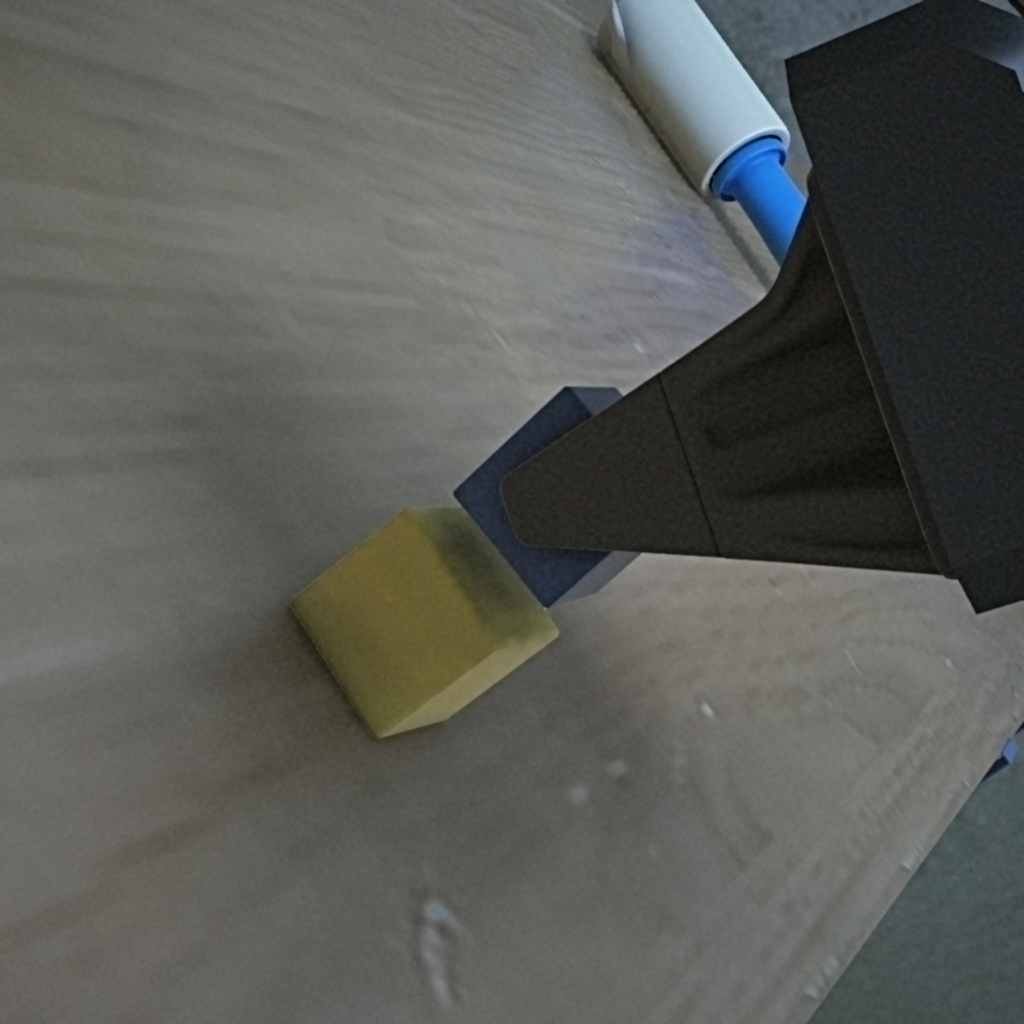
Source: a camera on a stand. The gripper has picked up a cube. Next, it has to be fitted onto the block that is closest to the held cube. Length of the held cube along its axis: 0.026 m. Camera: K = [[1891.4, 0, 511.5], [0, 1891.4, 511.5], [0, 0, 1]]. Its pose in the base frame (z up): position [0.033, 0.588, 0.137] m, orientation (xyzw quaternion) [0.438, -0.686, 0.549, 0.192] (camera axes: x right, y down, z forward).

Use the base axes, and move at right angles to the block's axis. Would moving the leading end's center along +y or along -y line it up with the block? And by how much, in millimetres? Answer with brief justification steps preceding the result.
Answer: Move toward the bottom of the picture ≈ -0.4 mm, along [-0.98, -0.21, 0.00]
Move to the far side ≈ -0.7 mm, along [0.21, -0.98, 0.00]
y: -0.4 × -0.21 + -0.7 × -0.98 = 0.8 mm
=> +y, 0.8 mm
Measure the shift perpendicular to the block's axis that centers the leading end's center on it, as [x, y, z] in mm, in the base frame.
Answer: [0.3, 0.8, 0.0]
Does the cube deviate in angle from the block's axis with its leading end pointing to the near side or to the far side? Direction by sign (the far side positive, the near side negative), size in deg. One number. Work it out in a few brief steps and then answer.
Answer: Leading end at x=524, y=545
10 mm back along its center line: x=568, y=506
If it were straight, that would be at x=570, y=509
The difference has a component of 0.4 px to the far side
At about 1.86 px/mm, that's 0.4 / 1.86 = 0.2 mm
Its rear end leans asin(0.2 / 10) = 1° that way, so its leading end points to the near side
=> -1
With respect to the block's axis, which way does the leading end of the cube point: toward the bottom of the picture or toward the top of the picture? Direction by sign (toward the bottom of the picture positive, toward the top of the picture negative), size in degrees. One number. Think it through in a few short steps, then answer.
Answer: Leading end at x=524, y=545
10 mm back along its center line: x=568, y=506
If it were straight, that would be at x=570, y=509
The difference has a component of 4.7 px toward the top of the picture
At about 6.2 px/mm, that's 4.7 / 6.2 = 0.8 mm
Its rear end leans asin(0.8 / 10) = 5° that way, so its leading end points toward the bottom of the picture
=> 5
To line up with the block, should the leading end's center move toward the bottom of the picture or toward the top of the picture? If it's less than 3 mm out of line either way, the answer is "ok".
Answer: ok
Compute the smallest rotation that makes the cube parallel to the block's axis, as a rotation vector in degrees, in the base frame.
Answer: [0, -4, 0]
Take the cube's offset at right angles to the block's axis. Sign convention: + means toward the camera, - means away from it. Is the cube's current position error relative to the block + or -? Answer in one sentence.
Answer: The error is -.
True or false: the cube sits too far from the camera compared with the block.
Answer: True
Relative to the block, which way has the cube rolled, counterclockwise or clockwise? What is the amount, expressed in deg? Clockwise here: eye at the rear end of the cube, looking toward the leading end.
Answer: Counterclockwise, 3 deg
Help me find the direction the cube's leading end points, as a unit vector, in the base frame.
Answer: [-0.08, 0.00, -1.00]
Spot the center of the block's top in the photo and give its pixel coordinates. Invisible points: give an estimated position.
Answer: x=487, y=571
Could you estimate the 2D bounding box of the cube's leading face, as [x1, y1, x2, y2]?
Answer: [448, 486, 595, 611]
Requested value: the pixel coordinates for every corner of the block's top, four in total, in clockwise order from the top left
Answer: x=405, y=504, x=476, y=502, x=563, y=634, x=499, y=647
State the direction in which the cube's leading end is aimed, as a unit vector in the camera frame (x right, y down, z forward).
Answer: [-0.70, 0.65, 0.30]
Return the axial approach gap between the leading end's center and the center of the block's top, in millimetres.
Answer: 7.6 mm
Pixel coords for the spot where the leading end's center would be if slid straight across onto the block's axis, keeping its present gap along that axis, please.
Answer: x=521, y=544
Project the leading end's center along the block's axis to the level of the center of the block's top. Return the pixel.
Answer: x=490, y=572
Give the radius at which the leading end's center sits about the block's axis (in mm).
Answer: 0.8 mm
